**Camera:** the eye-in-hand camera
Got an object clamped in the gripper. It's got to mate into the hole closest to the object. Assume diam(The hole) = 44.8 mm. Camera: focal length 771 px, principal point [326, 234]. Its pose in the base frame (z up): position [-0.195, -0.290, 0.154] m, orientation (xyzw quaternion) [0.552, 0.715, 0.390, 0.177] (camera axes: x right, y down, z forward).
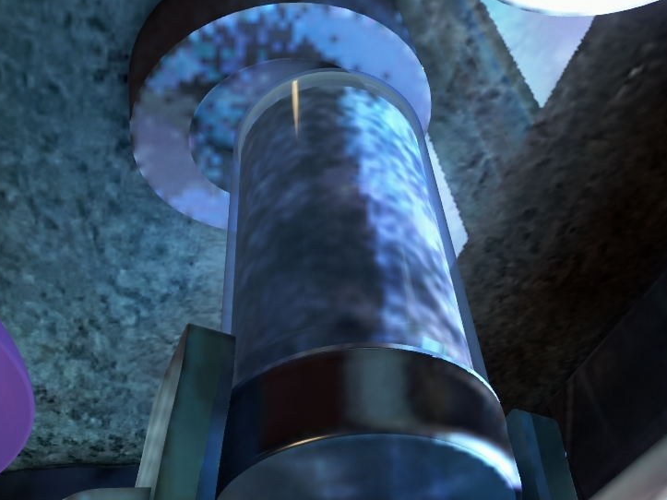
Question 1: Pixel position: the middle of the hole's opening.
[285, 136]
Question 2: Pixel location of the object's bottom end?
[328, 146]
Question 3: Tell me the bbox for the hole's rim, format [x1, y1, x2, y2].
[189, 57, 377, 201]
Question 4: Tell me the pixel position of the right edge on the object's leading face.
[419, 130]
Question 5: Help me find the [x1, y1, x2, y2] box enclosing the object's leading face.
[236, 64, 419, 217]
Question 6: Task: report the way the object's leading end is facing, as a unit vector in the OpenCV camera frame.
[-0.05, -0.65, 0.75]
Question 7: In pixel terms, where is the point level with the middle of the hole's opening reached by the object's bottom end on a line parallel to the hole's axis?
[322, 124]
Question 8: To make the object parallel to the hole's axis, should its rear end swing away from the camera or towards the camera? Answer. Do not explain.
away
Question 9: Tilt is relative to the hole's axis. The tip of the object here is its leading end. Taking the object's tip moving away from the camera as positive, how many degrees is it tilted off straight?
10.1°
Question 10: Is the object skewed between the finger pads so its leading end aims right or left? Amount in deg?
left, 2.6 deg
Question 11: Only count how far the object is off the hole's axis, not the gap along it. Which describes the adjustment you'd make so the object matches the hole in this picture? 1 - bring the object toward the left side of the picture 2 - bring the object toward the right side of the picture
1
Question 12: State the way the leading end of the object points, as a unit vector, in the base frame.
[0.11, 0.17, -0.98]
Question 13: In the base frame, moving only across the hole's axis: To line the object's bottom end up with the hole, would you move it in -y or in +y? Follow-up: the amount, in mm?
-y, 7.6 mm
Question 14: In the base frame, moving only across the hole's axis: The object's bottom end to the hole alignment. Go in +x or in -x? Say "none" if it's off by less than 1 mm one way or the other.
+x
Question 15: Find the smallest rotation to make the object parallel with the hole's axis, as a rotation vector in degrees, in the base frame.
[-10, 6, 0]
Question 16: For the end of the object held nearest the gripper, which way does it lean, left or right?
left
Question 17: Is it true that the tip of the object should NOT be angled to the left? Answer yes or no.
no
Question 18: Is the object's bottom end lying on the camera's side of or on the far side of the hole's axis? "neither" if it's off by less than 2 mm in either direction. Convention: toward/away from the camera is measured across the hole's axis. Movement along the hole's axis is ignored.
neither
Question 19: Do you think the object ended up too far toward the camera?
Yes
